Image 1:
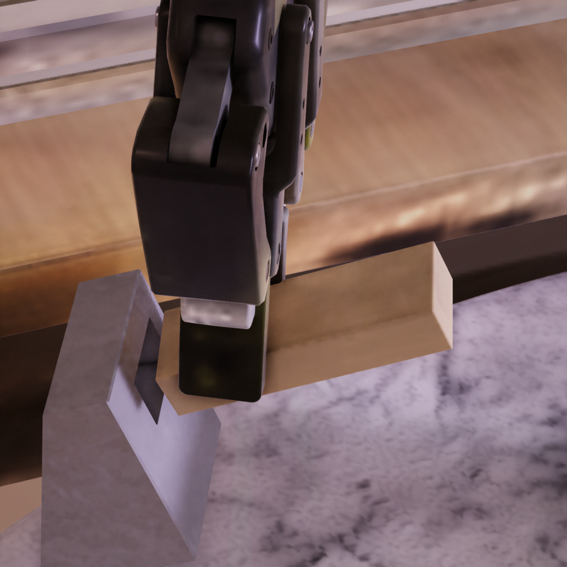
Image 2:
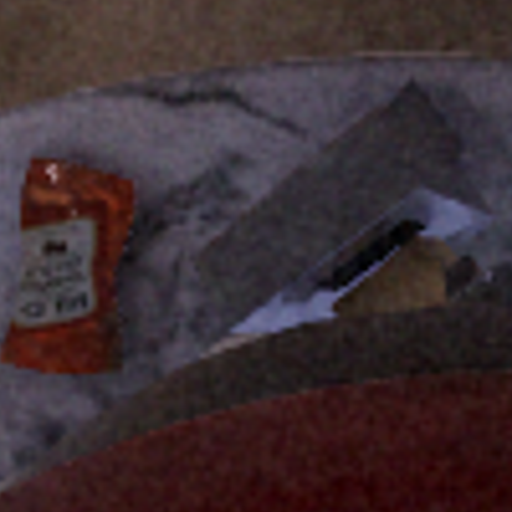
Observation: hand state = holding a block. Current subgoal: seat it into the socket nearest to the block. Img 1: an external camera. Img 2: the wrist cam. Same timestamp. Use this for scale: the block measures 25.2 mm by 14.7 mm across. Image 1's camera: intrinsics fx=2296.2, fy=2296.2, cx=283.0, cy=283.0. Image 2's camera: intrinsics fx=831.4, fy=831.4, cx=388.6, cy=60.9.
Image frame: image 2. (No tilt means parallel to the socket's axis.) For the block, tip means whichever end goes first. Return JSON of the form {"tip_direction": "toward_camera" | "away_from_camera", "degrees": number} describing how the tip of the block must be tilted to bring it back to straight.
{"tip_direction": "toward_camera", "degrees": 2}
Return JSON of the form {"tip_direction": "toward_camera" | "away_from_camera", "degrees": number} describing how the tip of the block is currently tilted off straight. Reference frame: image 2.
{"tip_direction": "away_from_camera", "degrees": 2}
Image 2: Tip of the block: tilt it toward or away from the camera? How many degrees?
Toward, 2°
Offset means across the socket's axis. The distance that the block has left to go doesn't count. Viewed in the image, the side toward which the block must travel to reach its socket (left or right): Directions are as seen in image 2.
Left
